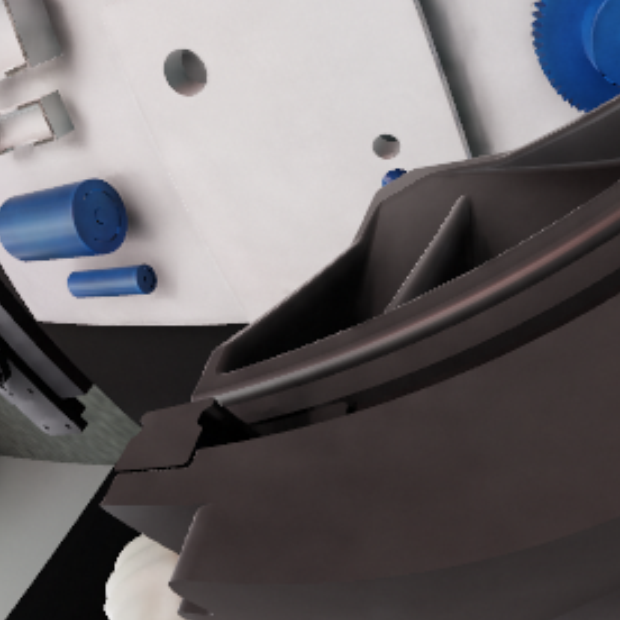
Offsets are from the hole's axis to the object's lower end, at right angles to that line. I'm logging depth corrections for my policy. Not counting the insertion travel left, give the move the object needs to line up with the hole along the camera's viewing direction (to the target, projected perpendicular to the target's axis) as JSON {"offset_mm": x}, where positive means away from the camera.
{"offset_mm": 4}
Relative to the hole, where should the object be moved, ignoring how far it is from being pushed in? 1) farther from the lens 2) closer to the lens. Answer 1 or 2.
1
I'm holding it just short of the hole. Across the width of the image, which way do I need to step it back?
To the left.
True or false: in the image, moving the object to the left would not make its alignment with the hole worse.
True
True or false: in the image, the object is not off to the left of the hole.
True
